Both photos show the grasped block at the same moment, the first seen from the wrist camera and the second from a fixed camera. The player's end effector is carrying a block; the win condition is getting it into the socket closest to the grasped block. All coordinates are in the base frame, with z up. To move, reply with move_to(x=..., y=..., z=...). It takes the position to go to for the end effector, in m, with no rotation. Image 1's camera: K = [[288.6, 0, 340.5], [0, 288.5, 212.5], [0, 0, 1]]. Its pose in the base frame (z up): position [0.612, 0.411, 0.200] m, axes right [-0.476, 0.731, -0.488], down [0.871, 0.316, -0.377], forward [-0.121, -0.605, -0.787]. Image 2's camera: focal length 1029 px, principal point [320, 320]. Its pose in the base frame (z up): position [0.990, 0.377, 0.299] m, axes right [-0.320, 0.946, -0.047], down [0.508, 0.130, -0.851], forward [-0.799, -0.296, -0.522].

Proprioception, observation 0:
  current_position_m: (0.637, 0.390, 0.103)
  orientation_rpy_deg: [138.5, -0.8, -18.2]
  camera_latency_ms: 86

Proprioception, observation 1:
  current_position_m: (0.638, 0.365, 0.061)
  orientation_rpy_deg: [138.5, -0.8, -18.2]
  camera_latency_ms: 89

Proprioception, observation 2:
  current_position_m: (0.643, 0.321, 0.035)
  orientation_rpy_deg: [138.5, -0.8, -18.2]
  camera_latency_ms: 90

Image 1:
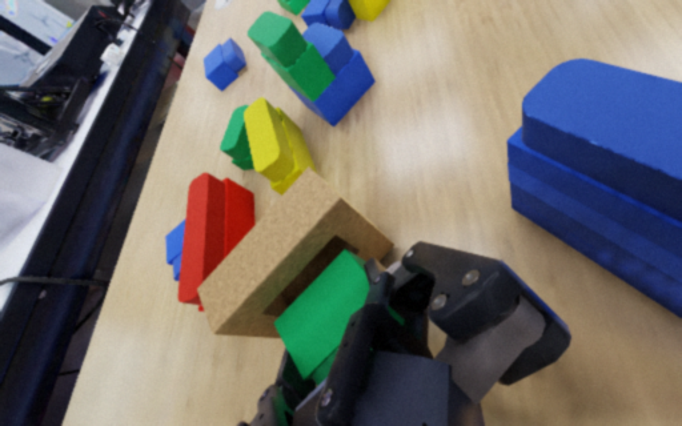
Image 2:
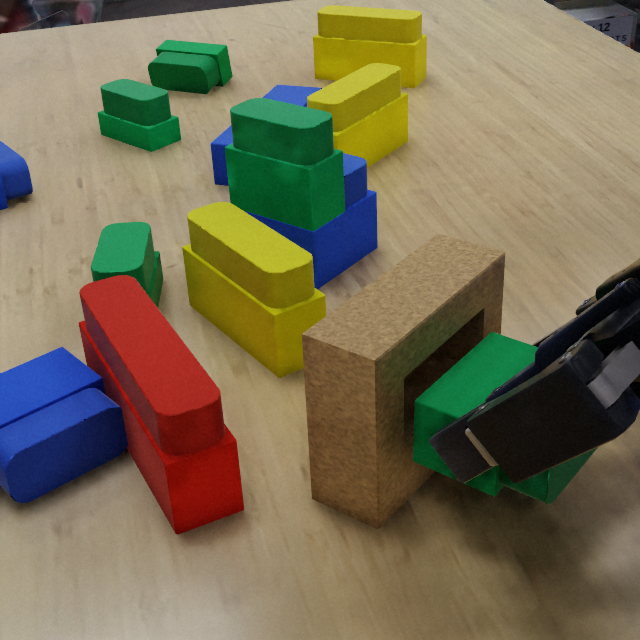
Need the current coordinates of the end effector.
(0.643, 0.321, 0.035)
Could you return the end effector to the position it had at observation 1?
move_to(x=0.638, y=0.365, z=0.061)
